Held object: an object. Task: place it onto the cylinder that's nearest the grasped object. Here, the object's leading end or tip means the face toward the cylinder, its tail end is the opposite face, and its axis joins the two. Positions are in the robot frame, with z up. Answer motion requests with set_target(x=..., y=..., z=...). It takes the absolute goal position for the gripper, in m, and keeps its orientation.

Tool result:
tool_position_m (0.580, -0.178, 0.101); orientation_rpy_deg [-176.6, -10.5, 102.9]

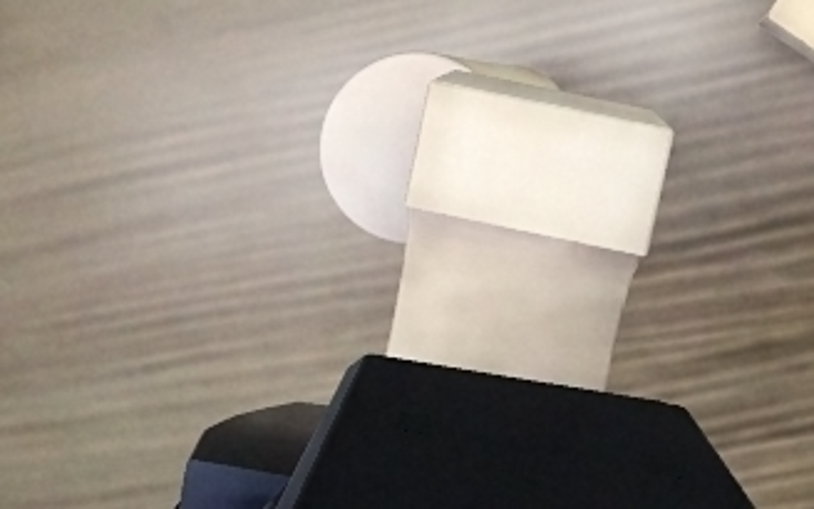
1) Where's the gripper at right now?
(0.580, -0.178, 0.101)
